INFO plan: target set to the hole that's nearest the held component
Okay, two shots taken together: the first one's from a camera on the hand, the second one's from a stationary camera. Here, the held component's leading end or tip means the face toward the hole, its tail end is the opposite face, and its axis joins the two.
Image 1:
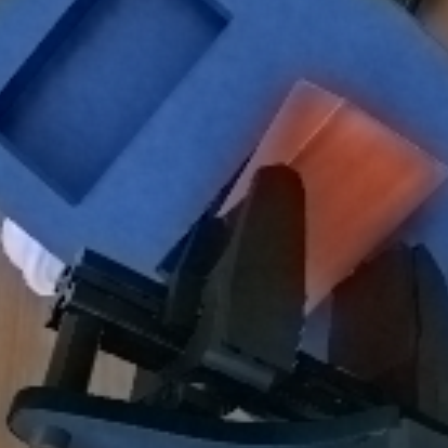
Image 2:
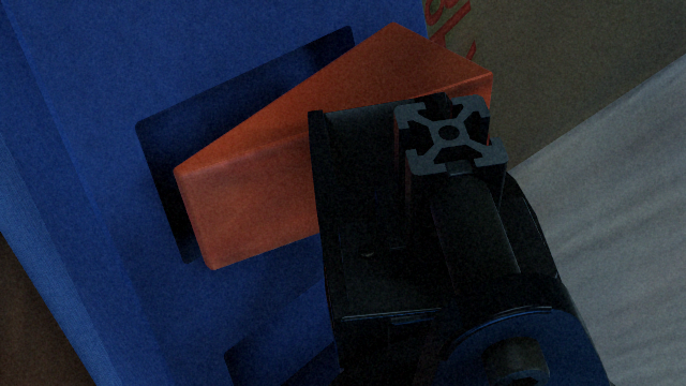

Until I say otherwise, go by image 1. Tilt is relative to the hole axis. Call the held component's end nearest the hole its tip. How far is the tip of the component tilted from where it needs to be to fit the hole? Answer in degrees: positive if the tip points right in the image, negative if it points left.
-15°
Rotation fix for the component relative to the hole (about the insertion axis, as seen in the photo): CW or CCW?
CW
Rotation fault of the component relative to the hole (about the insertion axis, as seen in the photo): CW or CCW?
CCW
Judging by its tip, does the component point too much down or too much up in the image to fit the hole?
up
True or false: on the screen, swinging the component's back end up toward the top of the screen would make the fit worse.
False
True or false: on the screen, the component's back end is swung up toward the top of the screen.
False
